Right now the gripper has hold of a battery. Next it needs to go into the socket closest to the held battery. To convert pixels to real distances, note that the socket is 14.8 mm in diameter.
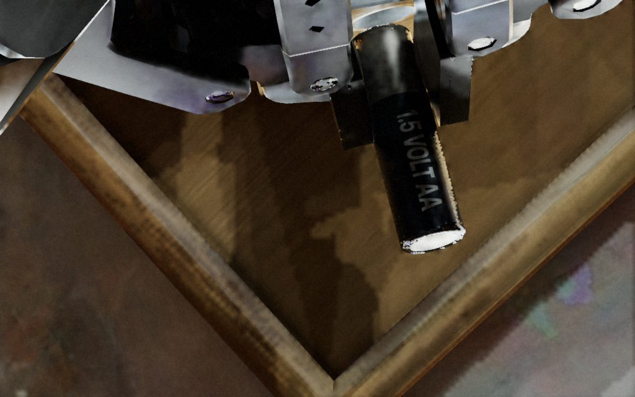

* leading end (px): (377, 33)
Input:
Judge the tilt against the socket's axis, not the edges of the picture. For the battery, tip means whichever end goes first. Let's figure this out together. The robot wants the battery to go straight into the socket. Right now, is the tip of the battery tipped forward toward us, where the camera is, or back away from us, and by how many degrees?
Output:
Back away from us, 15 degrees.
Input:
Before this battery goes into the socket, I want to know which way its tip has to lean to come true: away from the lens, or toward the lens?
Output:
Toward the lens
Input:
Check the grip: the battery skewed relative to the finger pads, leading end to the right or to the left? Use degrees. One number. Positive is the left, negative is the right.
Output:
0
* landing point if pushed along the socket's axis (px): (374, 20)
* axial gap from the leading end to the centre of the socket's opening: 3 mm
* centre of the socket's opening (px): (383, 17)
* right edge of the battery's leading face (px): (407, 25)
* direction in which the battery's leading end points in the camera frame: [-0.22, -0.91, 0.34]
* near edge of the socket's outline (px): (381, 10)
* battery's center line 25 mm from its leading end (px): (404, 134)
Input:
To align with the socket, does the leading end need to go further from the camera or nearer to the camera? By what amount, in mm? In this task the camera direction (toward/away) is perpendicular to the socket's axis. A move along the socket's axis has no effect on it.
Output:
0 mm
